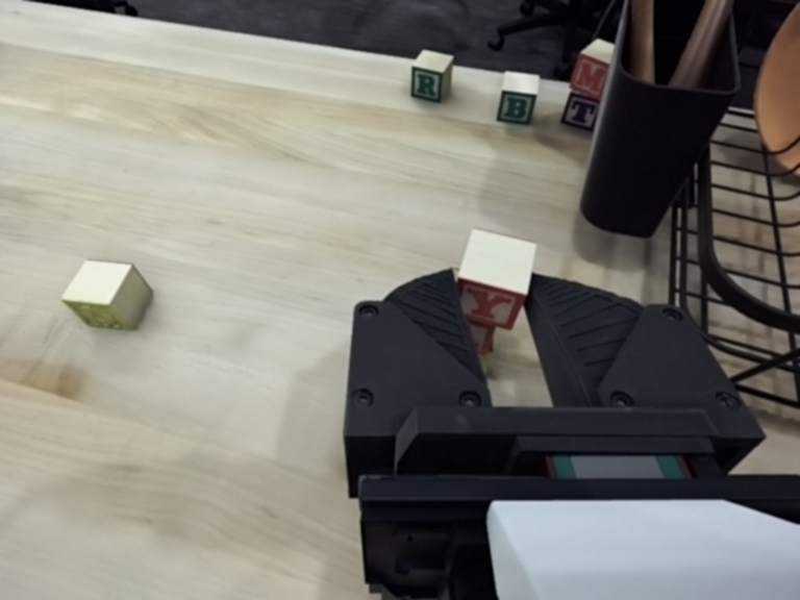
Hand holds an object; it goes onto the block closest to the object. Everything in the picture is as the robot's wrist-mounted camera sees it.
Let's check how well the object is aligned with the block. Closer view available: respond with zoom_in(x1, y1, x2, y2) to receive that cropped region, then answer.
zoom_in(390, 180, 570, 360)
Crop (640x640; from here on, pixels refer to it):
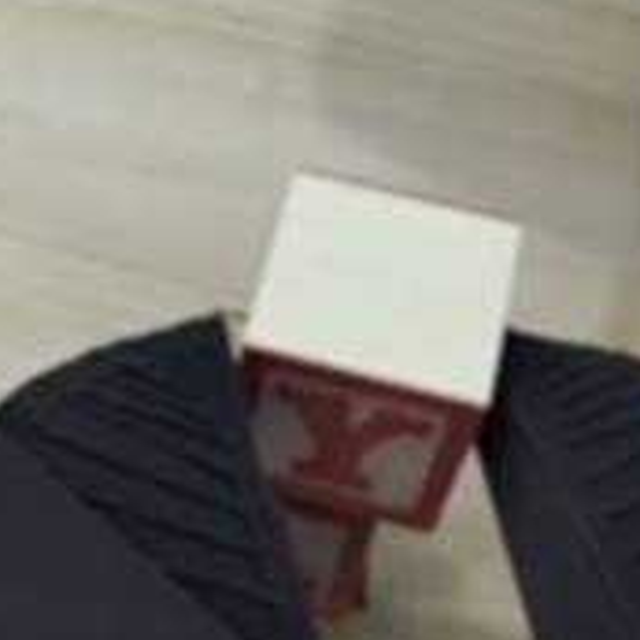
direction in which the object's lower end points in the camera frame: [-0.02, 0.56, 0.83]
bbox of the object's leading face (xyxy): [214, 306, 468, 536]
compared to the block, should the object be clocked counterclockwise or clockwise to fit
counterclockwise
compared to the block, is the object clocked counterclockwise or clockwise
clockwise
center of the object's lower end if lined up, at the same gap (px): x=294, y=391
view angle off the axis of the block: 36.3 deg
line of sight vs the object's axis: 36.0 deg
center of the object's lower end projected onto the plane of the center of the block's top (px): x=339, y=433
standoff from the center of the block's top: 4.2 mm
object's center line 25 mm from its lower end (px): x=380, y=302
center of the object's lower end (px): x=344, y=416
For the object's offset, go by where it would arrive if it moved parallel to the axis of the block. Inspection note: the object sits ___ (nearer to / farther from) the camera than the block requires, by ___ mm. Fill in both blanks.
Nearer to, 2.0 mm
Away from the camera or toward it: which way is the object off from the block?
toward
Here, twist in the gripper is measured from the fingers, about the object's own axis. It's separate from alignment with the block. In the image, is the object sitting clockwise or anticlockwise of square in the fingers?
clockwise
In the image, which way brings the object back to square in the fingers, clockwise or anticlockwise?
anticlockwise
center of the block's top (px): x=290, y=409
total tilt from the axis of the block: 1.4 deg
